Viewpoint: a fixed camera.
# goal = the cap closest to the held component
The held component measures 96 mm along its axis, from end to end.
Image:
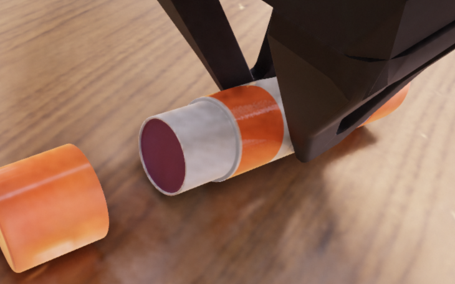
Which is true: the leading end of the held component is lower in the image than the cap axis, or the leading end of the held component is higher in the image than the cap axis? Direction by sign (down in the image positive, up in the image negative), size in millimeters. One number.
-1.5
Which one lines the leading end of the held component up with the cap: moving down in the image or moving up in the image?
down
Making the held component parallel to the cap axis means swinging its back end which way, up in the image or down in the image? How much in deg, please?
up, 1°
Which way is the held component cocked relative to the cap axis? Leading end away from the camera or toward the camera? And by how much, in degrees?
0°
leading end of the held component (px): x=160, y=157
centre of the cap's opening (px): x=83, y=192
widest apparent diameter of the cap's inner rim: 93 px
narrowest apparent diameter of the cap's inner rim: 30 px
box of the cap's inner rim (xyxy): [63, 147, 107, 234]
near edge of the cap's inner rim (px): x=99, y=186
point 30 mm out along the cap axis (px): x=172, y=158
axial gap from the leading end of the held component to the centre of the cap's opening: 26.7 mm
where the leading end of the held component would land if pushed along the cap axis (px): x=81, y=187
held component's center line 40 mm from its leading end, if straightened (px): x=258, y=120
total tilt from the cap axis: 1°
